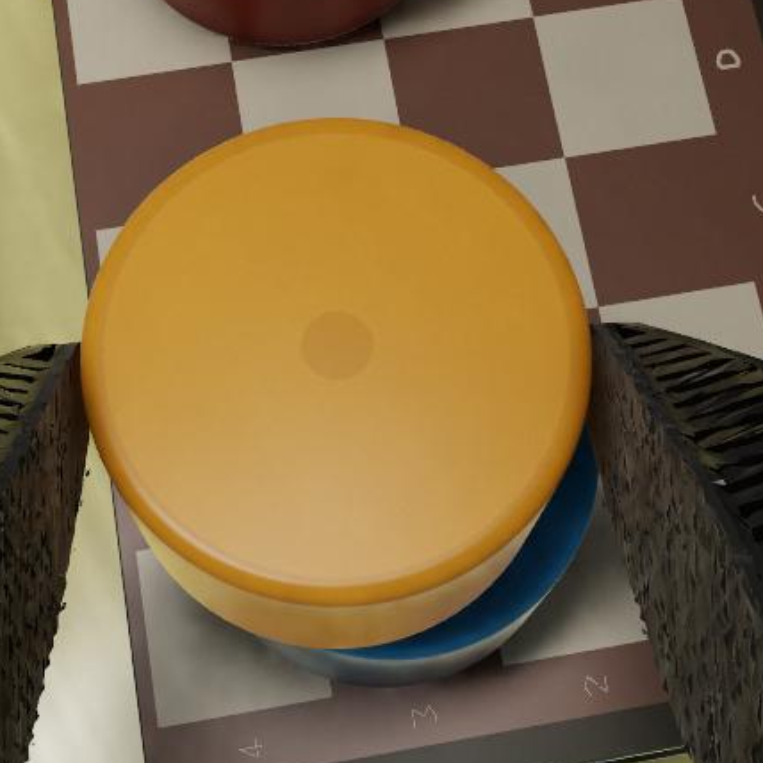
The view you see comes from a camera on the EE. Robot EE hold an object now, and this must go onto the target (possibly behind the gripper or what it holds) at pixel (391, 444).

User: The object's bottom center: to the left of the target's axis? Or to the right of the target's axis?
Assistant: left
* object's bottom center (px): (336, 434)
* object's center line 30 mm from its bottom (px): (337, 364)
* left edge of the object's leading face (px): (121, 433)
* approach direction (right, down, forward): [-0.02, 0.32, 0.95]
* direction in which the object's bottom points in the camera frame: [-0.02, 0.32, 0.95]
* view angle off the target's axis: 14 degrees

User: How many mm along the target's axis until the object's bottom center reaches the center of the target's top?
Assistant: Hard to tell from nearly end-on: roughly 0 to 7 mm. A side view would help.
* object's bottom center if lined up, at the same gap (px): (392, 436)
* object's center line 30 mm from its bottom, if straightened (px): (337, 365)
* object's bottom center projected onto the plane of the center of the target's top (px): (335, 442)
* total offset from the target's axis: 7.2 mm
